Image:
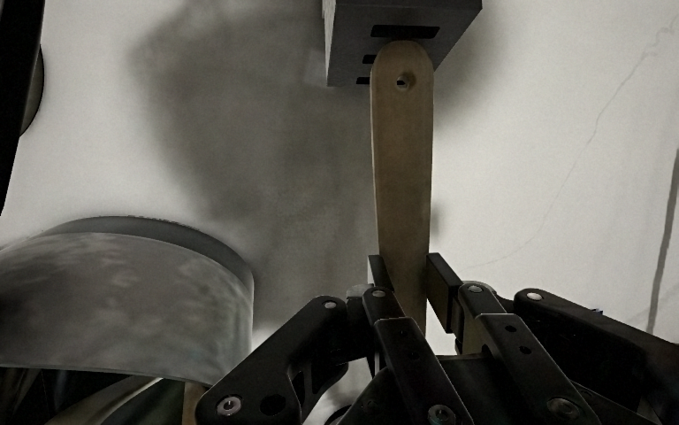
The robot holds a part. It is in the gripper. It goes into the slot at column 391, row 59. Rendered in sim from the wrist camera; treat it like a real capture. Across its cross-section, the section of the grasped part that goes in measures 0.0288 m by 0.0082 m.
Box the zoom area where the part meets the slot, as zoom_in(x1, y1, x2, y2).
zoom_in(220, 0, 490, 270)
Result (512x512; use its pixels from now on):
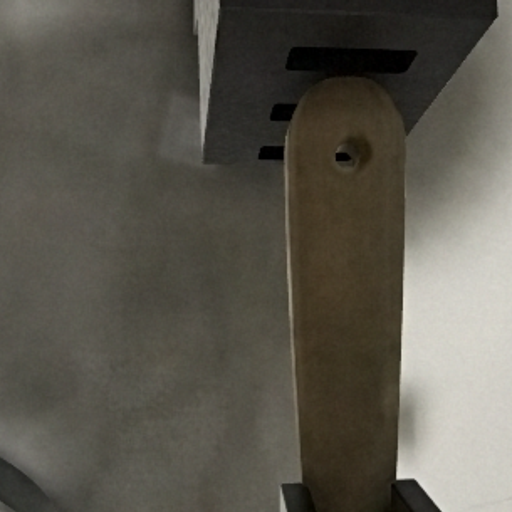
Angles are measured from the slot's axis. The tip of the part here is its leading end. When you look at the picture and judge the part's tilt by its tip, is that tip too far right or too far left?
The tip is too far right.
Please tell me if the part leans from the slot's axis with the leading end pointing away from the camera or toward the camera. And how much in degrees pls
11 degrees toward
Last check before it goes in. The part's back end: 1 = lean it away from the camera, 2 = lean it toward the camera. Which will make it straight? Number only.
2
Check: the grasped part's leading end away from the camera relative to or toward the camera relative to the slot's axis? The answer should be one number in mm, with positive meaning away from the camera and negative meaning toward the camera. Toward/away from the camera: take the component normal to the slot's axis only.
-16.0
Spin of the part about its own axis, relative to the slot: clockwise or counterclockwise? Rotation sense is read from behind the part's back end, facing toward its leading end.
counterclockwise
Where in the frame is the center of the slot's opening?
(325, 113)
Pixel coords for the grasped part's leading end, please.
(343, 80)
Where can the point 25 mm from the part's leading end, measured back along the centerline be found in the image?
(344, 187)
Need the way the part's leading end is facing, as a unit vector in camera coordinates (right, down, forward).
[-0.03, -0.99, -0.12]
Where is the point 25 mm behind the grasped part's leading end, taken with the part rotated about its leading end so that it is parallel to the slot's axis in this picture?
(348, 181)
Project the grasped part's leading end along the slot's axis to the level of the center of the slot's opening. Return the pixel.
(343, 77)
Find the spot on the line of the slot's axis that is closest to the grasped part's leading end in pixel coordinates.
(325, 116)
